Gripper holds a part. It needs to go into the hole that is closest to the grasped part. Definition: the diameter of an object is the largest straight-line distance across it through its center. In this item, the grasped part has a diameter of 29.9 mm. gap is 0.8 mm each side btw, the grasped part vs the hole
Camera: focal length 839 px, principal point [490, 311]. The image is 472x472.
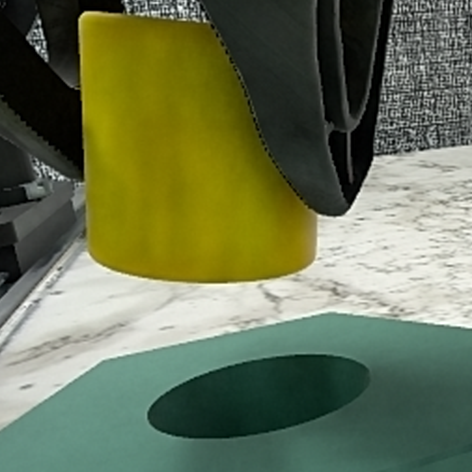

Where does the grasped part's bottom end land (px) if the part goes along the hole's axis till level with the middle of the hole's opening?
[232, 391]
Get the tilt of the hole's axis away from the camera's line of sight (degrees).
70 degrees
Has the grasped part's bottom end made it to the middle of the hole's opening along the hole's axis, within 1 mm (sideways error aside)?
No
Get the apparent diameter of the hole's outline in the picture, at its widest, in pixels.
228 px
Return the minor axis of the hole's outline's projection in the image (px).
74 px
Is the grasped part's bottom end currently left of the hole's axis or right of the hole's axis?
Left
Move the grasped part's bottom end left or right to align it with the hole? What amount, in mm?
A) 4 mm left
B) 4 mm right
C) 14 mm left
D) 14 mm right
B
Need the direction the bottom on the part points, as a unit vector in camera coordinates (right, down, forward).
[-0.10, 0.95, 0.28]
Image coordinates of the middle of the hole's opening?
[262, 391]
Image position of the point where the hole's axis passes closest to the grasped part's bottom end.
[237, 255]
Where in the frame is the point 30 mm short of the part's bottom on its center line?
[207, 31]
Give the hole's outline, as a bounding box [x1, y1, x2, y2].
[148, 354, 370, 438]
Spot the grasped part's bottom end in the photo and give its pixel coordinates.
[206, 257]
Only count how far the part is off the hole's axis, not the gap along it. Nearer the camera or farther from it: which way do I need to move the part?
Nearer the camera.
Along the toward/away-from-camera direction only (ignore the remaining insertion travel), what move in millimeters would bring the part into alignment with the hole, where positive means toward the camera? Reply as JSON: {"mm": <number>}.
{"mm": 3}
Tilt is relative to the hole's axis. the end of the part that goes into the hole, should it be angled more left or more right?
right
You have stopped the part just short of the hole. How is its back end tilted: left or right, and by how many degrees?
Right, 10°
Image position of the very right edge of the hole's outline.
[369, 370]
